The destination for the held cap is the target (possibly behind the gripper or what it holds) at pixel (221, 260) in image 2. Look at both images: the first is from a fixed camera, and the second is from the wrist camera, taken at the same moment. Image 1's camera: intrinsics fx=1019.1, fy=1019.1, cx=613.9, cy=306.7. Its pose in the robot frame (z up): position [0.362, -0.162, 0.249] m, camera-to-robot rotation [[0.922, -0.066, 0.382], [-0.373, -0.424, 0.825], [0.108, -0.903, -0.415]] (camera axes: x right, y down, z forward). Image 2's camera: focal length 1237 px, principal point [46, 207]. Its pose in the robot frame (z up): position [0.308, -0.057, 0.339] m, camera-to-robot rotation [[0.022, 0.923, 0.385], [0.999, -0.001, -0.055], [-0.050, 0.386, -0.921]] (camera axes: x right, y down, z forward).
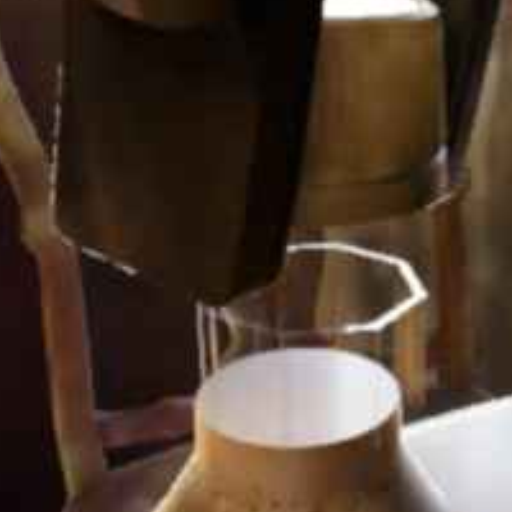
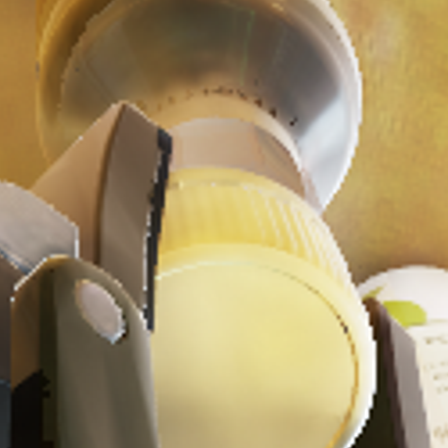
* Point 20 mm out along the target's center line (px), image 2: [236, 335]
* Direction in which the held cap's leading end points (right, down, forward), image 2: [0.03, -0.38, 0.93]
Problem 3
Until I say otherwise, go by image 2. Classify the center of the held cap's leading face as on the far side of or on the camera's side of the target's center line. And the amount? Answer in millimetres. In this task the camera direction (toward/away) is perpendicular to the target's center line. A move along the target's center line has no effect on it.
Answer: Camera's side, 2.5 mm
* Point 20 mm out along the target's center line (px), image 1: [309, 126]
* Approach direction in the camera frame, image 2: [0.05, -0.39, 0.92]
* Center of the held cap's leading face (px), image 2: [199, 300]
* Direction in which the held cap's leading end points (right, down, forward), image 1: [-0.09, 0.91, 0.40]
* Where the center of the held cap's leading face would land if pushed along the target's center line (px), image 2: [191, 246]
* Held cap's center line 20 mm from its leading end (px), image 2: [216, 389]
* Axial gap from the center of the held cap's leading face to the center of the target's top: 15.2 mm
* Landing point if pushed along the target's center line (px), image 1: [299, 299]
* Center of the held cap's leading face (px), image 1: [296, 177]
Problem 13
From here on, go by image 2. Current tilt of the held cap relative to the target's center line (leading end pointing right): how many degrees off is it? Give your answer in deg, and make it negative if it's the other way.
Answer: -1
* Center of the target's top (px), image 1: [311, 284]
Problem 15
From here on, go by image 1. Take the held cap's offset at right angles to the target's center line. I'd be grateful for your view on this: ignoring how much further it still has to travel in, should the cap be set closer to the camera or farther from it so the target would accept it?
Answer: farther
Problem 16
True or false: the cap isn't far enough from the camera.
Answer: True
